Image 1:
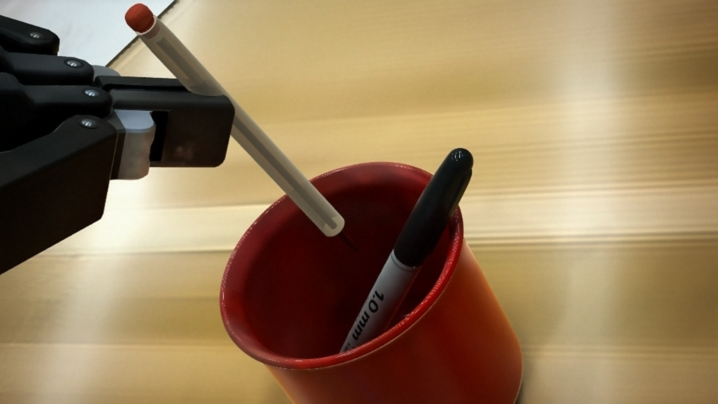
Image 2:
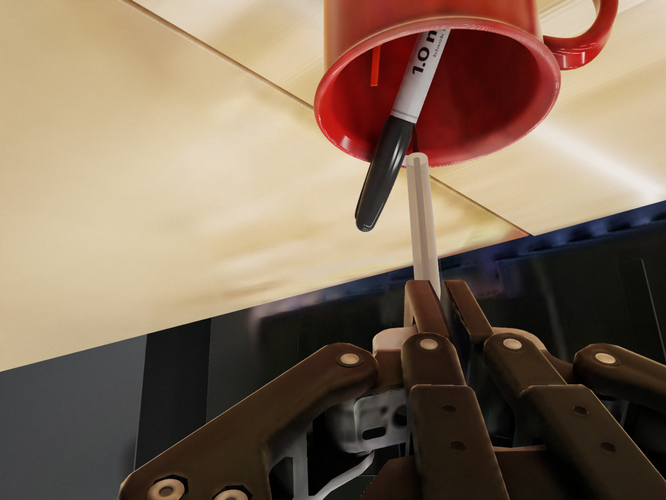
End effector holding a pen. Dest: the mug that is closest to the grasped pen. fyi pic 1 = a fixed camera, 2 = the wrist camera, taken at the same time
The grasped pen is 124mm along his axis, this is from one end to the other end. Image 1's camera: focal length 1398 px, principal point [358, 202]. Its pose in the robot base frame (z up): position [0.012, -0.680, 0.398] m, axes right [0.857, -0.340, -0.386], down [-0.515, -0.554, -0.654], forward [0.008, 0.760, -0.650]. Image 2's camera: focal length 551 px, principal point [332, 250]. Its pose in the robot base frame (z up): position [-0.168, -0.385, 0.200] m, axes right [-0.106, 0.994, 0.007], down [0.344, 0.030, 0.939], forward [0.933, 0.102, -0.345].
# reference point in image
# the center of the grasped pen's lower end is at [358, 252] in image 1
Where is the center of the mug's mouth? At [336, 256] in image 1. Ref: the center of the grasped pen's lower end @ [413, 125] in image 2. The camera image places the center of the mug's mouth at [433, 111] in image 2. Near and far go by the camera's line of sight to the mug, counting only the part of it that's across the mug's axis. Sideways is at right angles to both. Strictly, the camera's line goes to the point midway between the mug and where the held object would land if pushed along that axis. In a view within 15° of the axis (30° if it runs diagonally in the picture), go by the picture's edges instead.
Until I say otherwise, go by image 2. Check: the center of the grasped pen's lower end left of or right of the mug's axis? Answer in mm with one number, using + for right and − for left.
-7.5

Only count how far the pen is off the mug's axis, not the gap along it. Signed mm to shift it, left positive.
-7.5 mm

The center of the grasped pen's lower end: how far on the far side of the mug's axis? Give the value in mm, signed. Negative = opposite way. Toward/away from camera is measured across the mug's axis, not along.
5.1

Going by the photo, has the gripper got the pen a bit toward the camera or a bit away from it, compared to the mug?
A bit away from the camera, 5.1 mm.

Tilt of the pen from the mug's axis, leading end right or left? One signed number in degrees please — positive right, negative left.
-1

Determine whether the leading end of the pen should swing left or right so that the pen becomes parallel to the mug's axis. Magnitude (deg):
1 degree right

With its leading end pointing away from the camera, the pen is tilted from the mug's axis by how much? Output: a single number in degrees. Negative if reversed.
8

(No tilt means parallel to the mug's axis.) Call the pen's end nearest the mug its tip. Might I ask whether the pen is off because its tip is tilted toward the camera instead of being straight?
No
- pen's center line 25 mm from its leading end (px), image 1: [319, 211]
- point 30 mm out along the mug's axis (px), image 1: [300, 198]
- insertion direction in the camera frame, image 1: [0.39, 0.65, 0.65]
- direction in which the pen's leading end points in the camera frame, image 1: [0.50, 0.56, 0.67]
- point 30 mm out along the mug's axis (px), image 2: [439, 184]
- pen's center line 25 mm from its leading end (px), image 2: [418, 179]
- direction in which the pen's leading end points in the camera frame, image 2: [0.01, -0.88, 0.48]
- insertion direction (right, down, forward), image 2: [-0.01, -0.94, 0.35]
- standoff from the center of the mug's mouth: 1.8 mm
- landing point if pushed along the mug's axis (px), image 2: [413, 121]
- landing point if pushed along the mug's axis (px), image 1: [360, 255]
